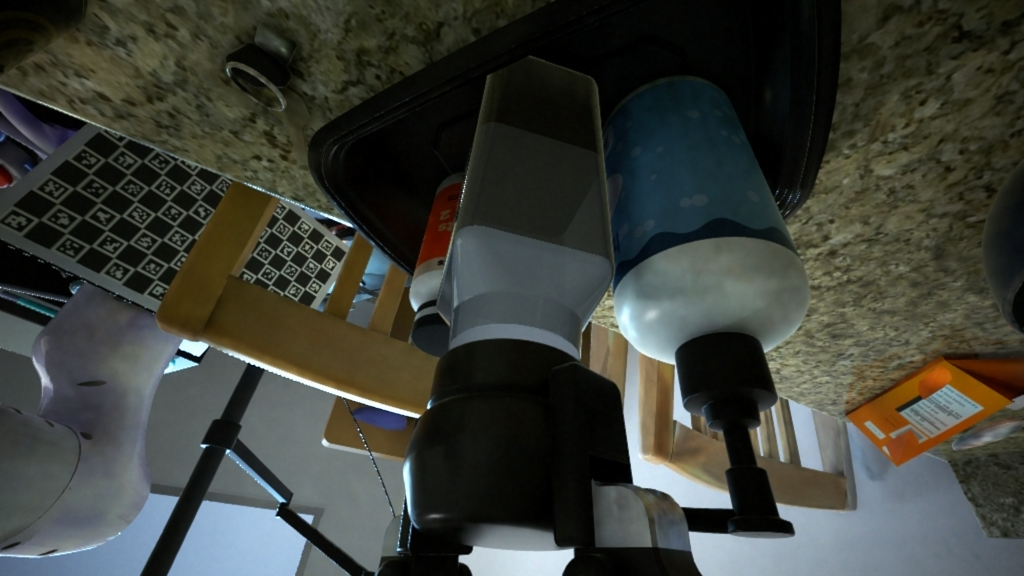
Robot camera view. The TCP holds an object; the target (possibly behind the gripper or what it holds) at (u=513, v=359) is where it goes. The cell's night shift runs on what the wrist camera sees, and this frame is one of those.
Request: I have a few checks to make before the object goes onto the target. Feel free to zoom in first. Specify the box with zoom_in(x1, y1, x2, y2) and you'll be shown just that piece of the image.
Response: zoom_in(300, 216, 660, 576)
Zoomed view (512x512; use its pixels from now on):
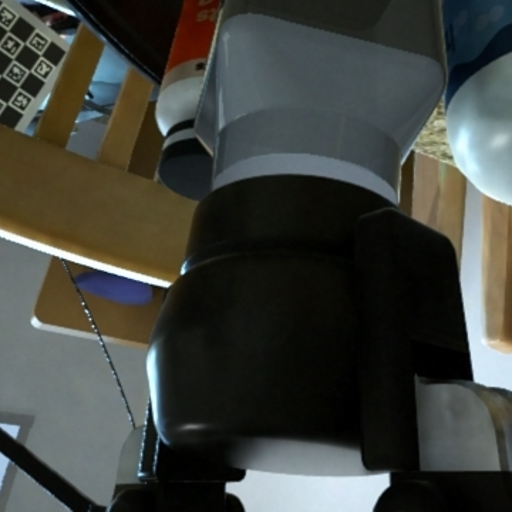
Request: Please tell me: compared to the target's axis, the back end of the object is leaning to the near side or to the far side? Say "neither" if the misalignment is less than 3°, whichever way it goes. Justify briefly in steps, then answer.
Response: If it were straight, the object would be seen about 67° from end-on
It's seen about 63° from end-on
Its back end leans 67 - 63 = 4° to the near side, so its leading end points to the far side
=> Near side
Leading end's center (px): (302, 230)
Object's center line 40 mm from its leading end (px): (284, 442)
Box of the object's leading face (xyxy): [193, 171, 413, 275]
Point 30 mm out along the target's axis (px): (290, 346)
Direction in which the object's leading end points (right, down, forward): [0.08, -0.77, 0.63]
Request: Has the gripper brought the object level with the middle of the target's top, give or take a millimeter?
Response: No
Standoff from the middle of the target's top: 6.4 mm
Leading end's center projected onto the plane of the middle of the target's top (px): (304, 203)
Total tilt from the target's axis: 4°
